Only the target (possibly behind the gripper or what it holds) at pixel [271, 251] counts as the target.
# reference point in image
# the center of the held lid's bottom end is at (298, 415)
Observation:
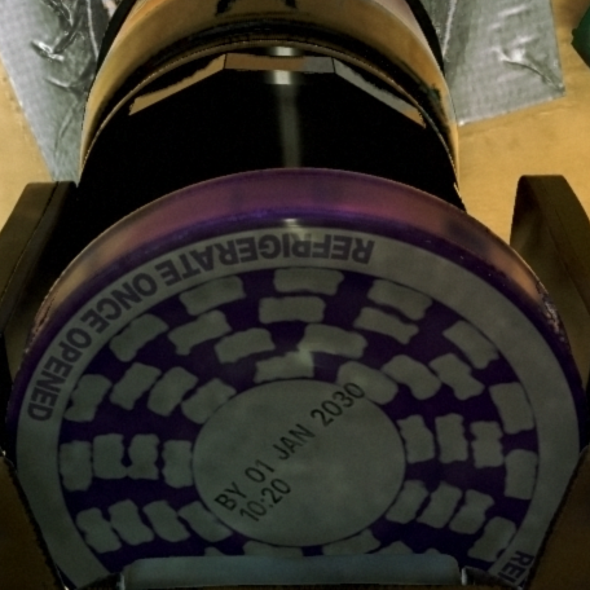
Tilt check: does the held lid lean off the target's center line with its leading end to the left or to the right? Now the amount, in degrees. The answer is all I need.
1° right
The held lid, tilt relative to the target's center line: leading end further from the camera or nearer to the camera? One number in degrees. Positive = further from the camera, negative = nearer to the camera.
1
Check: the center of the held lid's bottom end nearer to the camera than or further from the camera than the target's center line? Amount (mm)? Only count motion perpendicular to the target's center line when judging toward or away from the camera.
4.9 mm further
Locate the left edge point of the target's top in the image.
(75, 255)
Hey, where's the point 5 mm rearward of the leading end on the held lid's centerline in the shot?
(298, 446)
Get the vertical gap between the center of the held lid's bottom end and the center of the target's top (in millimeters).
29.4
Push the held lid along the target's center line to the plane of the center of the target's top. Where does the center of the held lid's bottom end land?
(293, 279)
